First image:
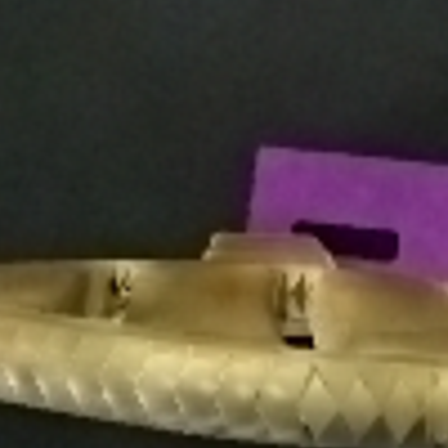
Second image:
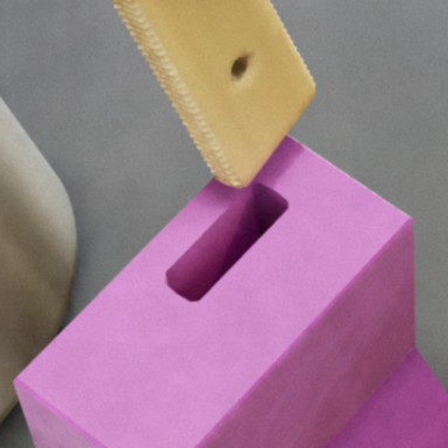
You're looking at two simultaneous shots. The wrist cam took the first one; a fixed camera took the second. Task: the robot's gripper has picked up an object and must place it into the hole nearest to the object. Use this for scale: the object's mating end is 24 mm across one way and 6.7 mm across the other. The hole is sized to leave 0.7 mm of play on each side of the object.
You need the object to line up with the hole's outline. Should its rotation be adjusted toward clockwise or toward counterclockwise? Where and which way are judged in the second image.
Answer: It should be adjusted toward clockwise.

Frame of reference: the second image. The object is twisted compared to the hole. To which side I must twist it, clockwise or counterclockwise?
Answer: Clockwise

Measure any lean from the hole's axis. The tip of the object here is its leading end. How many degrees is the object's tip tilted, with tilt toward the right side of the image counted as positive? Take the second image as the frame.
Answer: 15°

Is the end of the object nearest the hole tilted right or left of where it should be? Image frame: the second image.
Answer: right

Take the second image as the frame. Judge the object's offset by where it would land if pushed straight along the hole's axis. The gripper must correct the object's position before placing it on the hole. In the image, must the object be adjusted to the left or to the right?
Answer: To the left

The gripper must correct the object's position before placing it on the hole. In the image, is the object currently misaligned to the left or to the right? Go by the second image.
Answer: To the right

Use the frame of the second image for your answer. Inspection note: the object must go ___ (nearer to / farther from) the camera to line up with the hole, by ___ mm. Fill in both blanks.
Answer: Nearer to, 15.4 mm

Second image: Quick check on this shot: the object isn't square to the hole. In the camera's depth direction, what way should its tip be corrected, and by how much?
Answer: Away from the camera, 6°

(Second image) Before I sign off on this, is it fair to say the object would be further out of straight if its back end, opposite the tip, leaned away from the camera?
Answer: Yes

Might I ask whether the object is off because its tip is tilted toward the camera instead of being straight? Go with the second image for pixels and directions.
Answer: Yes
